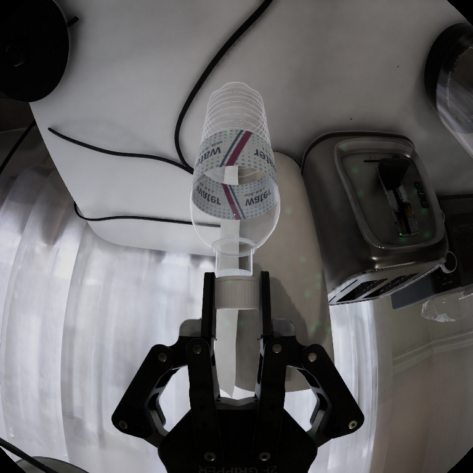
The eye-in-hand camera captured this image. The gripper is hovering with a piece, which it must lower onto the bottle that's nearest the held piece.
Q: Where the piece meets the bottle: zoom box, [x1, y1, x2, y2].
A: [190, 230, 290, 330]
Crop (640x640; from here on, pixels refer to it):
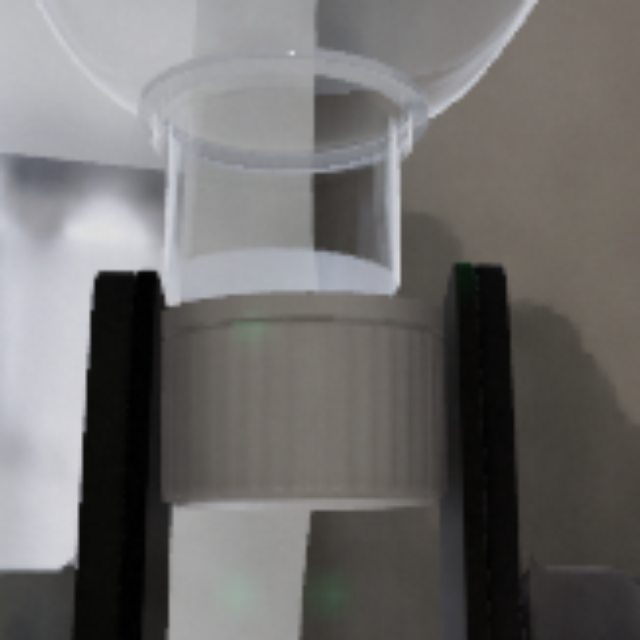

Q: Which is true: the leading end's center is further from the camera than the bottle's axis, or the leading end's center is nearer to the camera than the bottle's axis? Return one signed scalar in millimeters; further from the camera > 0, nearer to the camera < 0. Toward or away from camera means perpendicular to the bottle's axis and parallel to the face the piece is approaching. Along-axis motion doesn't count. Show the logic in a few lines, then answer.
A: Leading end at (301, 318), bottle at (280, 286)
Gap along the axis ≈ 1.8 mm
Pushed straight on, it lands at (301, 301)
Its miss has a component of 14.9 px further from the camera
Scale that way ≈ 2.93 px/mm
Offset = 14.9 / 2.93 = 5.1 mm
Answer: 5.1

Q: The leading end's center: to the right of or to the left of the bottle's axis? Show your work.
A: Leading end at (301, 318), bottle at (280, 286)
Gap along the axis ≈ 1.8 mm
Pushed straight on, it lands at (301, 301)
Its miss has a component of 21.2 px to the right
Scale that way ≈ 10.51 px/mm
Offset = 21.2 / 10.51 = 2.0 mm
Answer: right

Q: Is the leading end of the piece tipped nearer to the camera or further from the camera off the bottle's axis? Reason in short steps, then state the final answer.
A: Leading end at (301, 318)
10 mm back along its center line: (302, 421)
If it were straight, that would be at (300, 419)
The difference has a component of 1.8 px further from the camera
At about 2.0 px/mm, that's 1.8 / 2.0 = 0.9 mm
Its tail end leans asin(0.9 / 10) = 5° that way, so its leading end points nearer to the camera
Answer: nearer

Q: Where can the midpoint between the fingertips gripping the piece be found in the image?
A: (302, 308)

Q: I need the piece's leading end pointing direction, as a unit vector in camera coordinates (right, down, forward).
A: [-0.01, -0.93, 0.37]

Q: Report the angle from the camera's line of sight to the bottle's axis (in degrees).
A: 73°

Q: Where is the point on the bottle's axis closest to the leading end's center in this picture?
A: (279, 304)

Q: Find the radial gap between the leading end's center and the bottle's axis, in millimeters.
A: 5.5 mm

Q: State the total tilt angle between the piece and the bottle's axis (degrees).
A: 5°
